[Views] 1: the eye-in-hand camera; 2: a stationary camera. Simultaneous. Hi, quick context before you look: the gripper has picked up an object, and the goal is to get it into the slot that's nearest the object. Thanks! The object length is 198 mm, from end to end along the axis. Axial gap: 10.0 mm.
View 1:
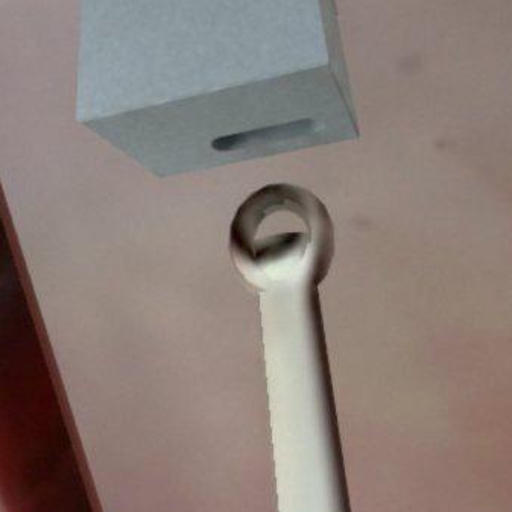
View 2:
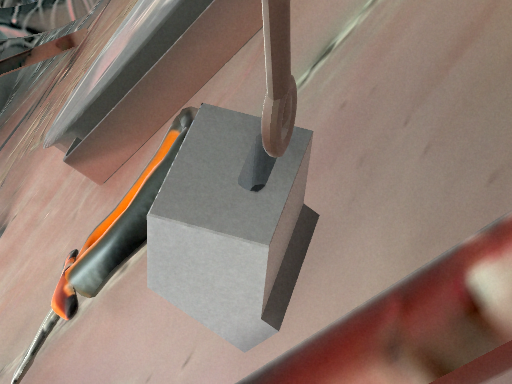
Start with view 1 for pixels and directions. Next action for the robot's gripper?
Tilt the object's back end 7 deg farther from the camera, pivoting on its leading end. Move the object 7 mm closer to the camera. Then push it straight in.
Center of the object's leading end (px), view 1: (272, 183)
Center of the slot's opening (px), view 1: (266, 135)
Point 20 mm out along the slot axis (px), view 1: (275, 213)
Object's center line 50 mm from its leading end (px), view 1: (297, 400)
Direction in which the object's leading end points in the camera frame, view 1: [-0.07, -0.82, 0.57]
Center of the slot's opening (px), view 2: (260, 161)
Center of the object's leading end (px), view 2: (280, 149)
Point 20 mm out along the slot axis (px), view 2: (264, 120)
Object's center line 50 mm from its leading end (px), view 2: (276, 30)
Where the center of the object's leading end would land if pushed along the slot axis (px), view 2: (278, 169)
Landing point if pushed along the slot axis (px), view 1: (268, 146)
